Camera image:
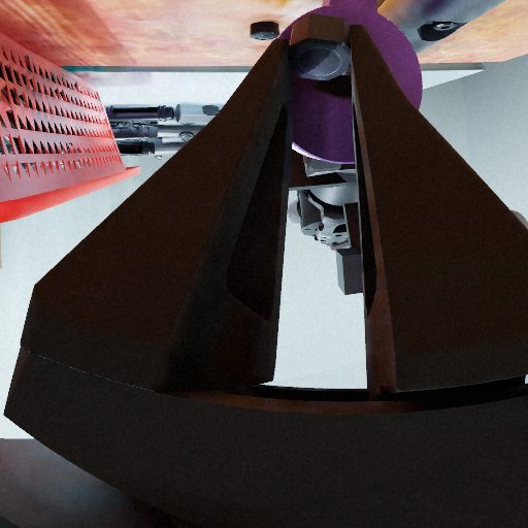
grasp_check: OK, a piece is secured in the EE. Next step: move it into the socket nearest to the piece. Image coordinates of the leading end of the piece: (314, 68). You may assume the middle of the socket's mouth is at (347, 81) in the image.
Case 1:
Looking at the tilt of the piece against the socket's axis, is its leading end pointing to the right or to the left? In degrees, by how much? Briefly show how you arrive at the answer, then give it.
Leading end at (314, 68)
20 mm back along its center line: (325, 33)
If it were straight, that would be at (327, 52)
The difference has a component of 1.3 px to the left
At about 4.65 px/mm, that's 1.3 / 4.65 = 0.3 mm
Its back end leans asin(0.3 / 20) = 1° that way, so its leading end points to the right
So: Right, 1°
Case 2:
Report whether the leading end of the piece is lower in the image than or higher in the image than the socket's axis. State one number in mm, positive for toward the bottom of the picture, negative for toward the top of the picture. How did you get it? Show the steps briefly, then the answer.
Leading end at (314, 68), socket at (347, 81)
Gap along the axis ≈ 3.9 mm
Pushed straight in, it lands at (312, 71)
Its miss has a component of 10.2 px toward the top of the picture
Scale that way ≈ 3.71 px/mm
Offset = 10.2 / 3.71 = 2.7 mm
So: -2.7
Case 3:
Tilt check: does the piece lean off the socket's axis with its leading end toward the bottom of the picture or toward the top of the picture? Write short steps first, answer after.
Leading end at (314, 68)
20 mm back along its center line: (325, 33)
If it were straight, that would be at (327, 52)
The difference has a component of 19.6 px toward the top of the picture
At about 4.58 px/mm, that's 19.6 / 4.58 = 4.3 mm
Its back end leans asin(4.3 / 20) = 12° that way, so its leading end points toward the bottom of the picture
So: Down
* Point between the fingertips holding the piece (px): (320, 50)
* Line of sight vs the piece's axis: 23°
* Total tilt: 12°
